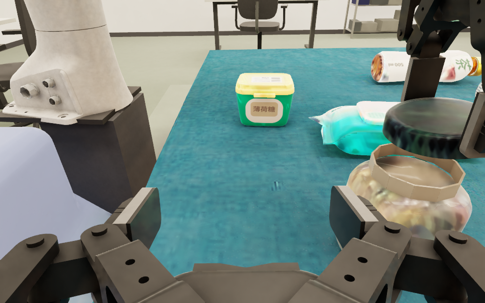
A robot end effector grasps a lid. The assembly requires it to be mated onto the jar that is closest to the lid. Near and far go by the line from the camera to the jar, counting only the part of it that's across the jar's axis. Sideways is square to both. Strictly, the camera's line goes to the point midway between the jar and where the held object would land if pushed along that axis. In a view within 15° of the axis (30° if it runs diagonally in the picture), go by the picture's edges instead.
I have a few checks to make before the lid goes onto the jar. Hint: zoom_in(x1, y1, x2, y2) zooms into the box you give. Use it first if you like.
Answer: zoom_in(305, 80, 485, 260)
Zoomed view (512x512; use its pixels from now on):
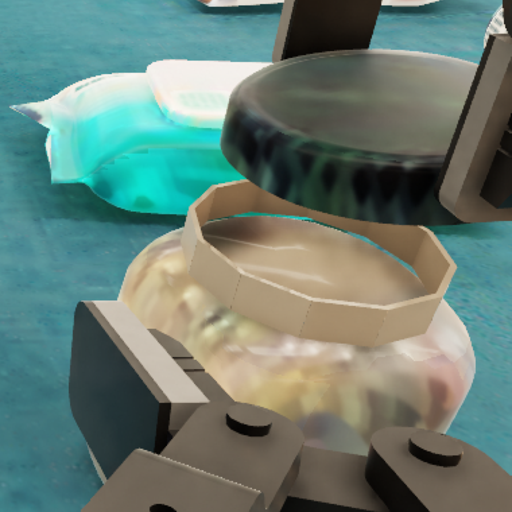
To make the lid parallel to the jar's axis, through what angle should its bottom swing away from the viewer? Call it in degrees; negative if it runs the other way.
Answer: -3
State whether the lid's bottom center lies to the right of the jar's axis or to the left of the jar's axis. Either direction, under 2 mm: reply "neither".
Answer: Right
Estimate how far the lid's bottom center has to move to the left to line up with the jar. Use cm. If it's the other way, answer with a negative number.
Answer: 0.52
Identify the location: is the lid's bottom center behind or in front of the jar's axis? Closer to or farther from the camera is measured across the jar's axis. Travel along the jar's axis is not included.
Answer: Behind
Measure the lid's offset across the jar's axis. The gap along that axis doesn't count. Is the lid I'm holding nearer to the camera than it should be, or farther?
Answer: It's farther than it should be.
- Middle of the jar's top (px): (315, 235)
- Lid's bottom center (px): (370, 152)
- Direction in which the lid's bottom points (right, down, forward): [0.10, 0.85, 0.52]
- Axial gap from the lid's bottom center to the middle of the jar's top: 2.39 cm
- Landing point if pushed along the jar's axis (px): (340, 234)
